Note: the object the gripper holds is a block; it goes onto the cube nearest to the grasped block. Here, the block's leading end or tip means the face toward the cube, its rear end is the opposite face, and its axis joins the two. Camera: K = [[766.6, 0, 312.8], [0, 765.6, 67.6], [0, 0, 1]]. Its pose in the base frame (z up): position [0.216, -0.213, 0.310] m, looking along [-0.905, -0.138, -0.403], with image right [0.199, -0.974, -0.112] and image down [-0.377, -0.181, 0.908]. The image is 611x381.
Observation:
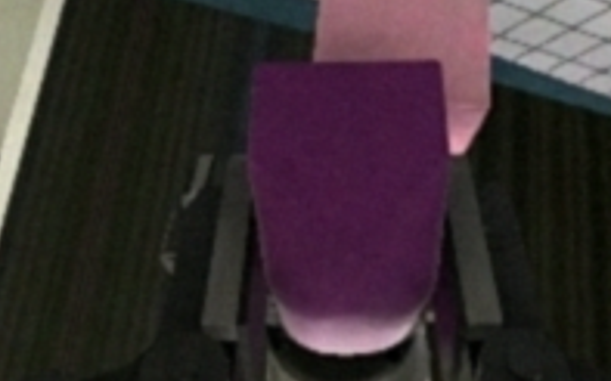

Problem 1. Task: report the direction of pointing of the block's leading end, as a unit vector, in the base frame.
[-0.10, 0.09, -0.99]
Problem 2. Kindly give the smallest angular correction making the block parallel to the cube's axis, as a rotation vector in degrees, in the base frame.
[-5, -6, 0]
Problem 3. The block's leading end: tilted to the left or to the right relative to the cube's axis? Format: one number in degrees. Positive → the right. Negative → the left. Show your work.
Leading end at x=347, y=136
30 mm back along its center line: x=351, y=292
If it were straight, that would be at x=331, y=293
The difference has a component of 19.3 px to the right
At about 5.61 px/mm, that's 19.3 / 5.61 = 3.4 mm
Its rear end leans asin(3.4 / 30) = 7° that way, so its leading end points to the left
Answer: -7
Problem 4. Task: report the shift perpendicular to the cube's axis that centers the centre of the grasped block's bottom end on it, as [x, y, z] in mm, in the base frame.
[-5.5, -10.2, 0.0]
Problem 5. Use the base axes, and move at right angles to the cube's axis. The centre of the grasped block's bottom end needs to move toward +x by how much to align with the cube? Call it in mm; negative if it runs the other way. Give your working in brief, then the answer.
Move to the right ≈ 8.6 mm, along [0.24, -0.97, 0.00]
Move further from the camera ≈ 7.8 mm, along [-0.97, -0.24, 0.00]
x: 8.6 × 0.24 + 7.8 × -0.97 = -5.5 mm
Answer: -5.5
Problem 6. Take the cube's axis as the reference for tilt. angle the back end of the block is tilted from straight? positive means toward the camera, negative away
+4°
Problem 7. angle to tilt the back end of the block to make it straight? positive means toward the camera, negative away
-4°
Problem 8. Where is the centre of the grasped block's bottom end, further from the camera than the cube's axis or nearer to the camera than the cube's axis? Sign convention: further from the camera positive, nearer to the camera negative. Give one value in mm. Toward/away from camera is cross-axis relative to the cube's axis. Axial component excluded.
-7.8
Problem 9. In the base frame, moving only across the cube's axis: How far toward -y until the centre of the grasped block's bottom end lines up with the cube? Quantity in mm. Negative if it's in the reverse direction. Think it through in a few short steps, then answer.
Move to the right ≈ 8.6 mm, along [0.24, -0.97, 0.00]
Move further from the camera ≈ 7.8 mm, along [-0.97, -0.24, 0.00]
y: 8.6 × -0.97 + 7.8 × -0.24 = -10.2 mm
Answer: 10.2
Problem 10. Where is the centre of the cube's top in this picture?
x=391, y=133
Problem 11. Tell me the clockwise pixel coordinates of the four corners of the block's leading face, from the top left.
x=251, y=61, x=445, y=57, x=414, y=189, x=279, y=190
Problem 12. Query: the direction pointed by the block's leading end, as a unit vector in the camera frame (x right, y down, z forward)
[0.00, -0.88, 0.48]
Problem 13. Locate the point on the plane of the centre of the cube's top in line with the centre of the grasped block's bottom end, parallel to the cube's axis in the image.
x=349, y=116
